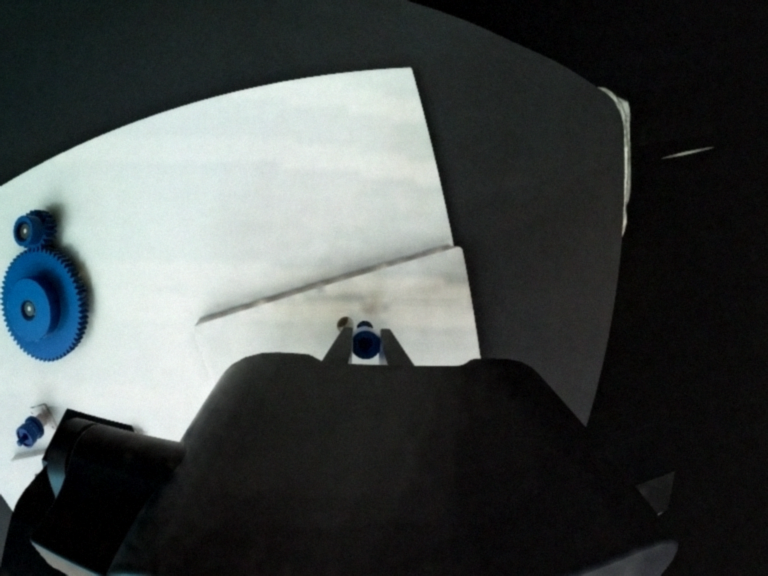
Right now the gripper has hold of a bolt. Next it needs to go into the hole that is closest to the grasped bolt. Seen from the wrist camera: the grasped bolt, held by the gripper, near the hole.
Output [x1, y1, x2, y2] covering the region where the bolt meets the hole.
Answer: [310, 270, 410, 370]
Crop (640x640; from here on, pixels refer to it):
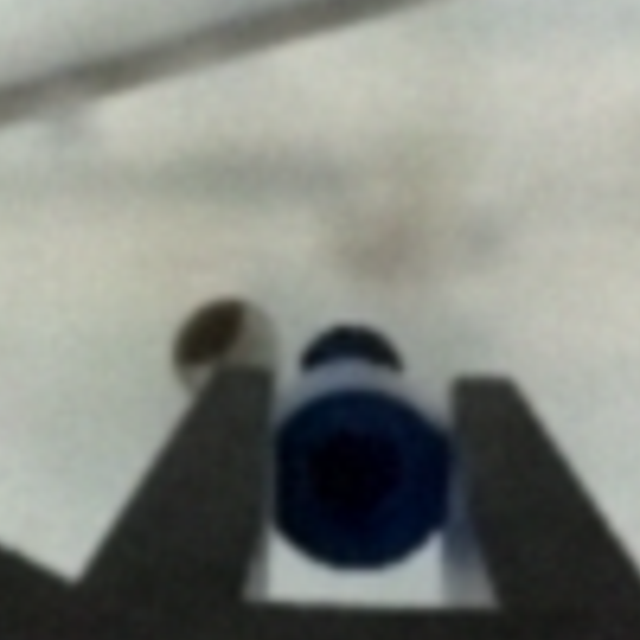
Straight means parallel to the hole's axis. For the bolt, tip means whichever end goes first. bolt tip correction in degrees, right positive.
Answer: -16
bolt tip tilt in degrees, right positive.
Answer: 16
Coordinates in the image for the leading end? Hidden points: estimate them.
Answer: [350, 375]
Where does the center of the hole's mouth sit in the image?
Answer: [230, 354]
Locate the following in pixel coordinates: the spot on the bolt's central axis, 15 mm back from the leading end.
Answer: [351, 425]
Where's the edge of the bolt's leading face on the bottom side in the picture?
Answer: [350, 426]
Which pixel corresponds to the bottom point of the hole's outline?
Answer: [231, 408]
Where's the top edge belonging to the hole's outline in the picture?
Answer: [228, 298]
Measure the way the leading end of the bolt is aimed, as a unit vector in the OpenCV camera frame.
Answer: [-0.06, -0.13, 0.99]
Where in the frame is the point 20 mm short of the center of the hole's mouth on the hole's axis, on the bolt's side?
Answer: [293, 420]
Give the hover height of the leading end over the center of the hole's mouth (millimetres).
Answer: 8 mm
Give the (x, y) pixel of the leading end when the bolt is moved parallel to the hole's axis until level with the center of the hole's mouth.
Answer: [323, 351]
